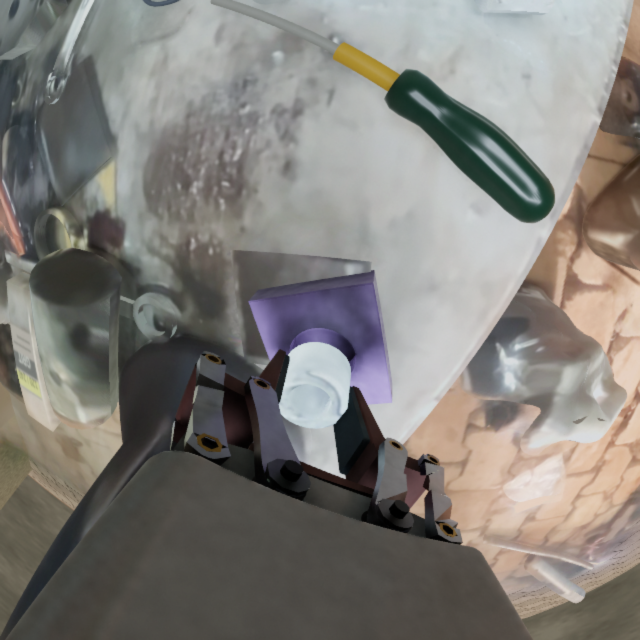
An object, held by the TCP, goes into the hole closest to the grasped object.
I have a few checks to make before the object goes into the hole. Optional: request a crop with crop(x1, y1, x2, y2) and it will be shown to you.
crop(250, 290, 390, 430)
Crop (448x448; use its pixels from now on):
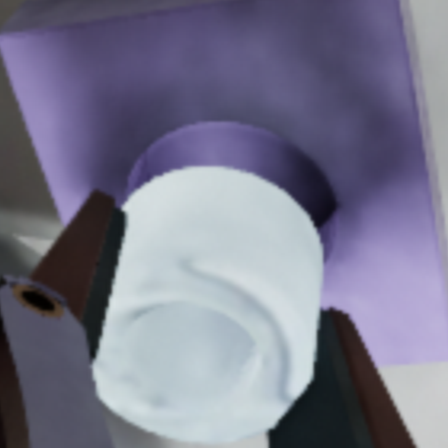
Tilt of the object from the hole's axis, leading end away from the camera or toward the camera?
Away
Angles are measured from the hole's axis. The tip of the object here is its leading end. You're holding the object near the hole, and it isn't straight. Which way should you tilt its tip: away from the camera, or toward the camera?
toward
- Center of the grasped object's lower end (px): [216, 258]
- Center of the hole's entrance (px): [230, 215]
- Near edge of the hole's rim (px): [257, 127]
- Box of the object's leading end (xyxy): [112, 167, 322, 339]
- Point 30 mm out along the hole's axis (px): [198, 320]
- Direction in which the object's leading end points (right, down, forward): [0.14, -0.45, 0.88]
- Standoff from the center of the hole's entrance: 12.6 mm
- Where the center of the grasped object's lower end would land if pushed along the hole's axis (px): [229, 217]
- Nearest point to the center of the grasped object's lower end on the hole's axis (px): [218, 256]
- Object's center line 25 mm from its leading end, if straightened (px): [187, 353]
